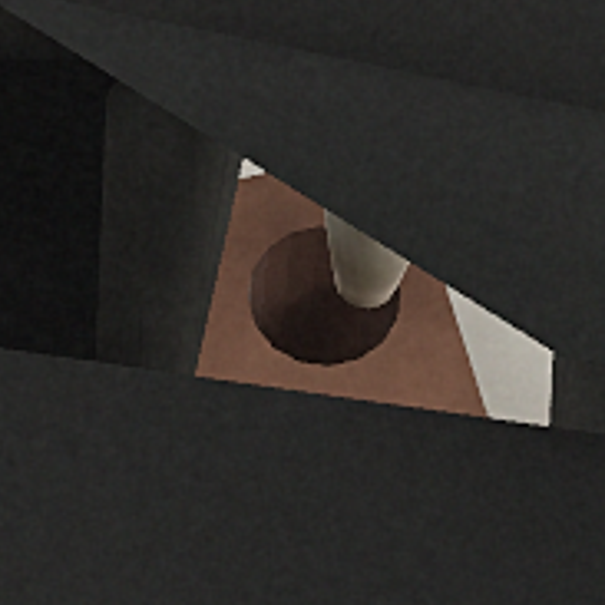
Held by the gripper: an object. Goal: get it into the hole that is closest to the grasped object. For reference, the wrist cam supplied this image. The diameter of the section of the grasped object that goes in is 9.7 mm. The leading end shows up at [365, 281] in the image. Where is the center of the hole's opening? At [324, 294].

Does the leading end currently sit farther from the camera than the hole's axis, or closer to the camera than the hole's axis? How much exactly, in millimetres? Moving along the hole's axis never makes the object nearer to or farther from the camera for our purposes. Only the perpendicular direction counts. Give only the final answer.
0.0 mm
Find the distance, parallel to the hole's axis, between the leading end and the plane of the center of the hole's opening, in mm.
3.2 mm
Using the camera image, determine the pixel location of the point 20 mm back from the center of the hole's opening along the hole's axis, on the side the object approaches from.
[340, 171]
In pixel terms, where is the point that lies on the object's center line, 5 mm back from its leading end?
[370, 247]
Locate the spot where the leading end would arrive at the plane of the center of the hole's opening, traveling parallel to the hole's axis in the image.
[362, 300]
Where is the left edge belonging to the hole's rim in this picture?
[248, 284]
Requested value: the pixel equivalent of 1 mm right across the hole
11.8
